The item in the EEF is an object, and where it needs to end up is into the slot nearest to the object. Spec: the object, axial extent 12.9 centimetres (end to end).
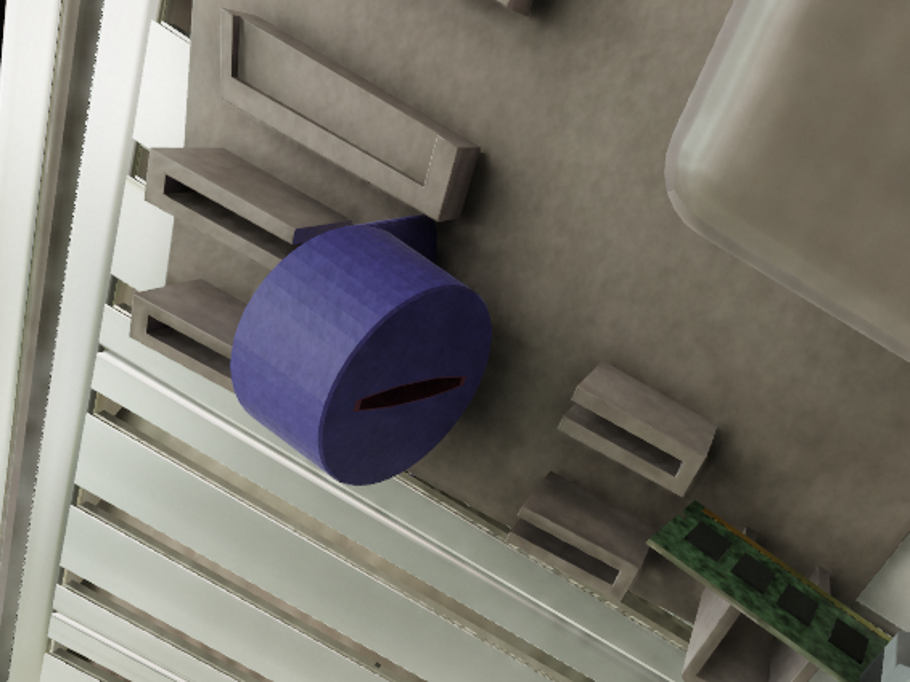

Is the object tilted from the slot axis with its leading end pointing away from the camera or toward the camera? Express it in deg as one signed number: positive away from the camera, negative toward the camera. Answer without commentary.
0

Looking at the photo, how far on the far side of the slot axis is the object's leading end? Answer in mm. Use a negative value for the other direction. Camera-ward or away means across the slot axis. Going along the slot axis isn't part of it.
+22.6

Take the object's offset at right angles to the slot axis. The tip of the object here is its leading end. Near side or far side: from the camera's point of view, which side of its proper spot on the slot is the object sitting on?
Far side
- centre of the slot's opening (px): (415, 391)
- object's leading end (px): (672, 519)
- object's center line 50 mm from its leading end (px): (840, 639)
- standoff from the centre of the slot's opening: 61.8 mm
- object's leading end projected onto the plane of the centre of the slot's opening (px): (478, 382)
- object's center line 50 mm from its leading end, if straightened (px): (840, 639)
